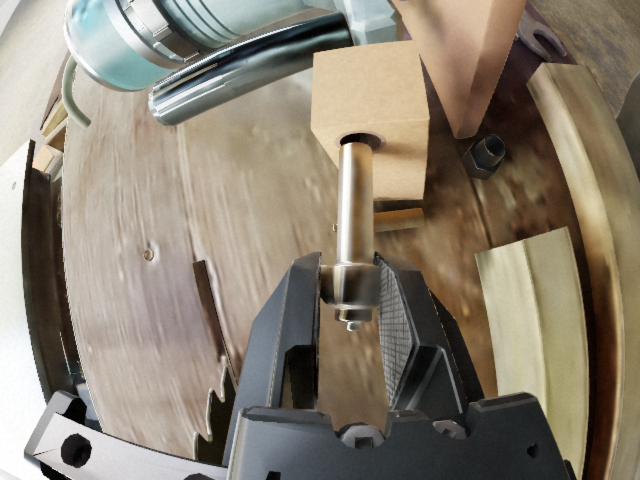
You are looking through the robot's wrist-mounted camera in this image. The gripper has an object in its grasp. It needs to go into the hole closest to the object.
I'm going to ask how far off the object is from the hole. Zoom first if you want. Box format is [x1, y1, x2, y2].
[270, 100, 460, 290]
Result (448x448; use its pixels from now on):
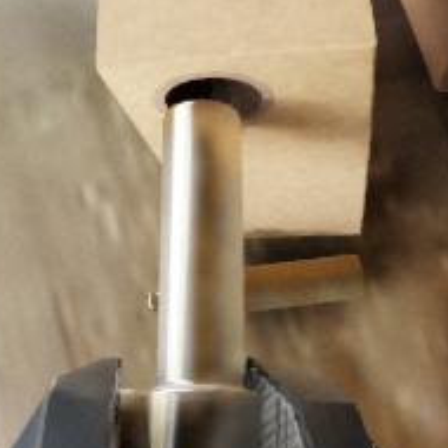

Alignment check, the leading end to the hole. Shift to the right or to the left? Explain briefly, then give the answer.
Leading end at [201, 117], hole at [213, 100]
Gap along the axis ≈ 1.8 mm
Pushed straight in, it lands at [201, 107]
Its miss has a component of 12.3 px to the left
Scale that way ≈ 6.51 px/mm
Offset = 12.3 / 6.51 = 1.9 mm
Answer: right

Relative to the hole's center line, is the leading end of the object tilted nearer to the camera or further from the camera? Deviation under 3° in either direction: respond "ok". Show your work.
Leading end at [201, 117]
30 mm back along its center line: [200, 305]
If it were straight, that would be at [203, 308]
The difference has a component of 2.7 px nearer to the camera
At about 1.22 px/mm, that's 2.7 / 1.22 = 2.2 mm
Its tail end leans asin(2.2 / 30) = 4° that way, so its leading end points further from the camera
Answer: further

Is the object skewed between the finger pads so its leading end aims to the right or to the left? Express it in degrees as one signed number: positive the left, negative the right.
-1
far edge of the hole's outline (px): [213, 120]
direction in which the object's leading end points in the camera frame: [0.04, -0.98, 0.21]
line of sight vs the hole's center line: 64°
